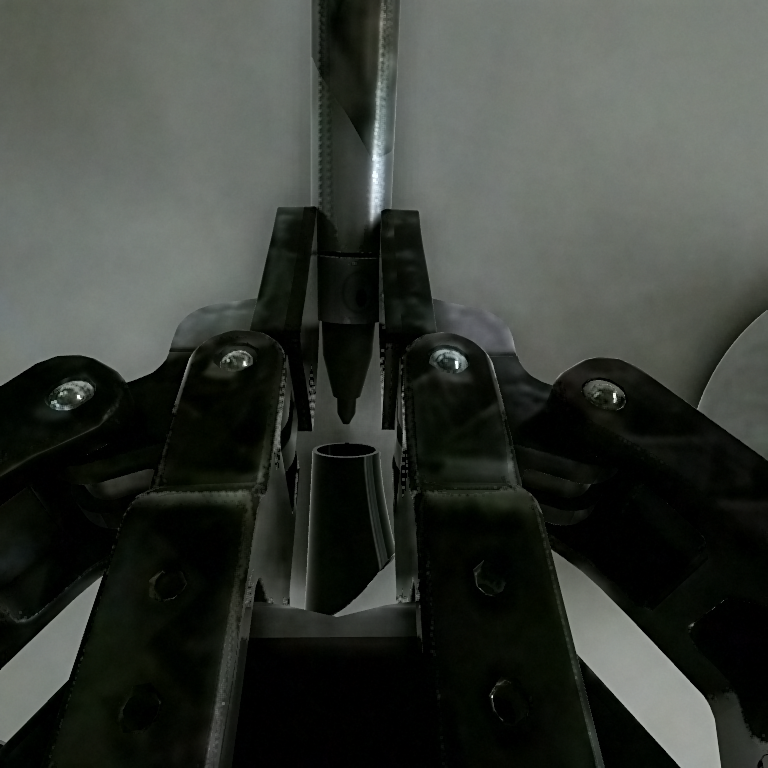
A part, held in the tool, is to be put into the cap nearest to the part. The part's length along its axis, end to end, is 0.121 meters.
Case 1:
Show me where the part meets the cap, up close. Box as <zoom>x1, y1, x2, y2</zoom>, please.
<zoom>200, 270, 440, 510</zoom>
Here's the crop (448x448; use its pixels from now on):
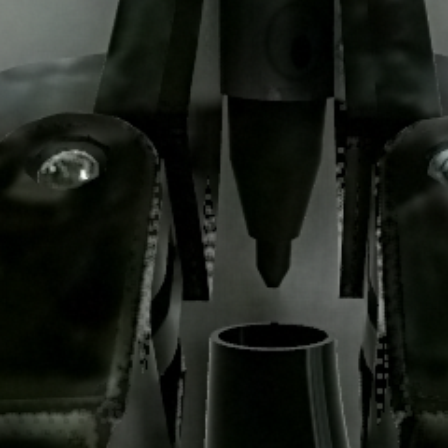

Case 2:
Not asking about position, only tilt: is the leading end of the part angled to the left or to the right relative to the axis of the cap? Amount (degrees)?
Left, 0.9°

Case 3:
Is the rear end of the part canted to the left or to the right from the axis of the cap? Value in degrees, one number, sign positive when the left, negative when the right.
-0.9

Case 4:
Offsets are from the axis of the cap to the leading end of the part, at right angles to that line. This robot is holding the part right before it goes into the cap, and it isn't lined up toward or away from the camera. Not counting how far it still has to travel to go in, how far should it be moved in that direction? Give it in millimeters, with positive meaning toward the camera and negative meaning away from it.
-7.5 mm

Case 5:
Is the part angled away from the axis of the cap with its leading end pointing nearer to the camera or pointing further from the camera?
Further

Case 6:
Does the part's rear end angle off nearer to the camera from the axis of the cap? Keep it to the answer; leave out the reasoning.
Yes

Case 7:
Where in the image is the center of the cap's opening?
[273, 335]

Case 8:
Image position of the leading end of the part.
[272, 287]

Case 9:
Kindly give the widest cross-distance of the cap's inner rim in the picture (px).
110 px

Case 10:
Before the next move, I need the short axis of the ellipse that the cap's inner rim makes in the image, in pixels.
24 px

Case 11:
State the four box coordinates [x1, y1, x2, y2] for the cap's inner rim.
[218, 324, 328, 348]

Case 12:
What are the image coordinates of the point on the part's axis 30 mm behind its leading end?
[278, 28]

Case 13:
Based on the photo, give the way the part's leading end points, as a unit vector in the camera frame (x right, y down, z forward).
[-0.04, 0.95, 0.31]

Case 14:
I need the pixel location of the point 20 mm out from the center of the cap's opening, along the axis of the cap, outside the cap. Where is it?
[274, 175]

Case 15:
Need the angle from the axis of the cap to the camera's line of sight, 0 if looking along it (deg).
77.4°

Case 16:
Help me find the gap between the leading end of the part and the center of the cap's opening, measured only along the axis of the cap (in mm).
7.3 mm

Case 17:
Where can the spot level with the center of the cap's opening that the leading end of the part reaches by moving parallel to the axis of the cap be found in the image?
[272, 349]

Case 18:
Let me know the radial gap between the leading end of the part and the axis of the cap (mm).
7.5 mm
